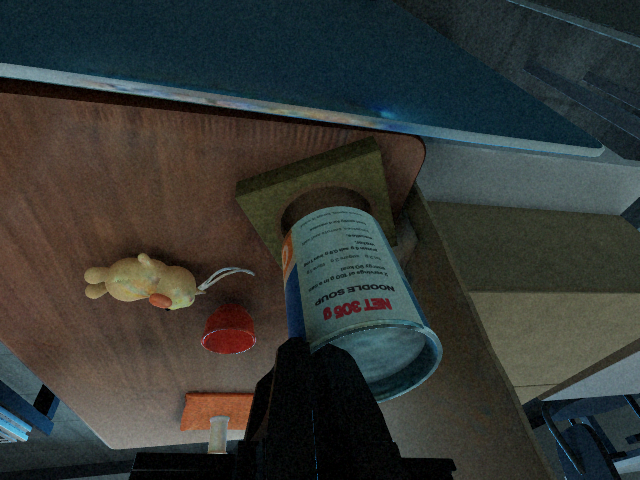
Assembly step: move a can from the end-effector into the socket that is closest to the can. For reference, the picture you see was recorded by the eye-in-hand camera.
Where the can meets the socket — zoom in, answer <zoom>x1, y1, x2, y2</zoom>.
<zoom>150, 40, 540, 430</zoom>
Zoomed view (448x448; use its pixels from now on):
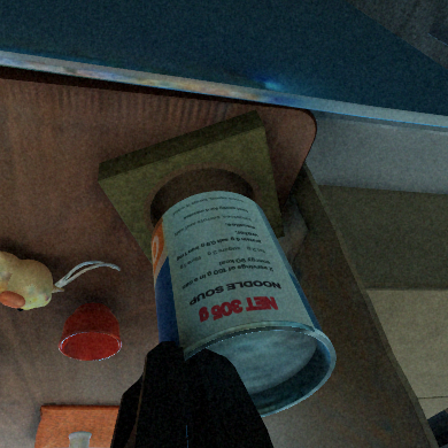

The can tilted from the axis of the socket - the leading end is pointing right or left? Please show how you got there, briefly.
Leading end at [210, 240]
50 mm back along its center line: [232, 317]
If it were straight, that would be at [228, 325]
The difference has a component of 5.1 px right
At about 2.36 px/mm, that's 5.1 / 2.36 = 2.2 mm
Its rear end leans asin(2.2 / 50) = 3° that way, so its leading end points left
Final answer: left

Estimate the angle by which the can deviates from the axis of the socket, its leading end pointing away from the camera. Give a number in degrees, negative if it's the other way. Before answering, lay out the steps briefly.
If it were straight, the can would be seen about 48° from end-on
It's seen about 42° from end-on
Its rear end leans 48 - 42 = 6° closer to the camera, so its leading end points farther from the camera
Final answer: 6

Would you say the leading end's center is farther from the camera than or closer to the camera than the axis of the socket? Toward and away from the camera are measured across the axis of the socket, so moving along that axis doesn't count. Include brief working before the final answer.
Leading end at [210, 240], socket at [203, 212]
Gap along the axis ≈ 28.6 mm
Pushed straight in, it lands at [203, 204]
Its miss has a component of 7.2 px closer to the camera
Scale that way ≈ 1.26 px/mm
Offset = 7.2 / 1.26 = 5.7 mm
Final answer: closer
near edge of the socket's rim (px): [194, 169]
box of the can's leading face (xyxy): [151, 190, 268, 281]
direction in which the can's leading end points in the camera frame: [-0.15, -0.62, 0.77]
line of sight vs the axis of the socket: 43°
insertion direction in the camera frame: [-0.12, -0.71, 0.70]
